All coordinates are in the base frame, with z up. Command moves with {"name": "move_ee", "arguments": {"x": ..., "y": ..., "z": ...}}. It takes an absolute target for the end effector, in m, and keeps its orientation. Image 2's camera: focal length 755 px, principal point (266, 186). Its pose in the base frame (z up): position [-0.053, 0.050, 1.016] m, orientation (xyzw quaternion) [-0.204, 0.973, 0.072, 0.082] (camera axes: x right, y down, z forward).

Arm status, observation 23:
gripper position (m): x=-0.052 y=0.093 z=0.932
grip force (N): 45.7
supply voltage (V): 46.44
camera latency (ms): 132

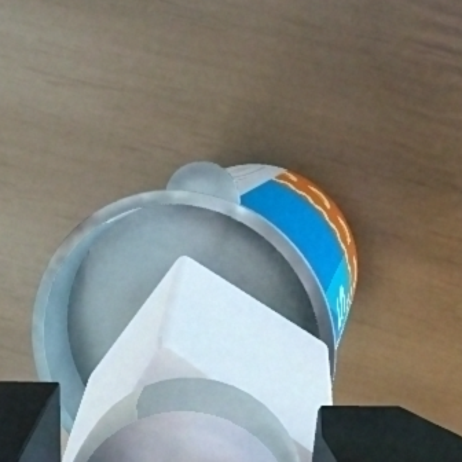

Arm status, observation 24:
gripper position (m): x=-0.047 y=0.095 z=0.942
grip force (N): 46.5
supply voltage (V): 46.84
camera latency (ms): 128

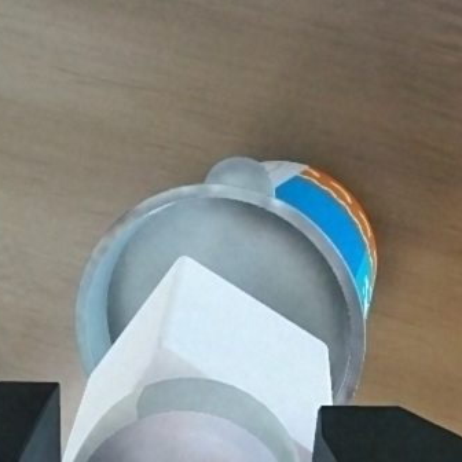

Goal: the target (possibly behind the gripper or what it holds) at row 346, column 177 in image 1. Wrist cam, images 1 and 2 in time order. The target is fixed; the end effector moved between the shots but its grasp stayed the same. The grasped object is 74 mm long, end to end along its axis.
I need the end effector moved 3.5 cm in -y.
{"name": "move_ee", "arguments": {"x": -0.047, "y": 0.060, "z": 0.942}}
